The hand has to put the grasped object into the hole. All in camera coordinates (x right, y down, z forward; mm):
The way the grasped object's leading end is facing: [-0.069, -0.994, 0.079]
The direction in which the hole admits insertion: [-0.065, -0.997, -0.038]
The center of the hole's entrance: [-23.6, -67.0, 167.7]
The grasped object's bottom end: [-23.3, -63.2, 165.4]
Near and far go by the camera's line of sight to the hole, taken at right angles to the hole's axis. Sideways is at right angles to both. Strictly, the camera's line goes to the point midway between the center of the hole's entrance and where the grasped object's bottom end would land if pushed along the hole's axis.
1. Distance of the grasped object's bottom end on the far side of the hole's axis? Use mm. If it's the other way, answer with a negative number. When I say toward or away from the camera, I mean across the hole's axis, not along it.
-2.4
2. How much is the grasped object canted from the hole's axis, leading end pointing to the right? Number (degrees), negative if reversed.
1
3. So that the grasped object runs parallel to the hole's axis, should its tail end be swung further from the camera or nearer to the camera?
Further
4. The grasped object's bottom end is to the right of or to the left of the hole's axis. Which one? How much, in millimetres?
0.2 mm left
